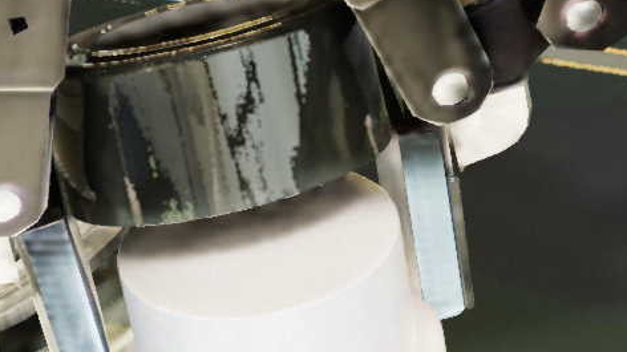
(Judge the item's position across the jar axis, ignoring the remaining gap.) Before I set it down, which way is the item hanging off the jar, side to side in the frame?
Left
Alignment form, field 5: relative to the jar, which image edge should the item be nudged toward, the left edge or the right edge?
Right edge
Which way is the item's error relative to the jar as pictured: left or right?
Left
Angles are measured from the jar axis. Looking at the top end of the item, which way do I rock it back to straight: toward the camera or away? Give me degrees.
Toward the camera, 16°
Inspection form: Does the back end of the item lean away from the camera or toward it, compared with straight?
The back end leans 16° away from the camera.
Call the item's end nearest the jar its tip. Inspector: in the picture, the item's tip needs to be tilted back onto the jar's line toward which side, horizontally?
Left
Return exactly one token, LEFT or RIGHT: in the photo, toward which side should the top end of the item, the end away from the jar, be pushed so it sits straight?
RIGHT
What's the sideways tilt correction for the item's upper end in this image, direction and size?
Right, 2°
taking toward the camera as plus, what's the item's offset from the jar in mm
-4.3 mm
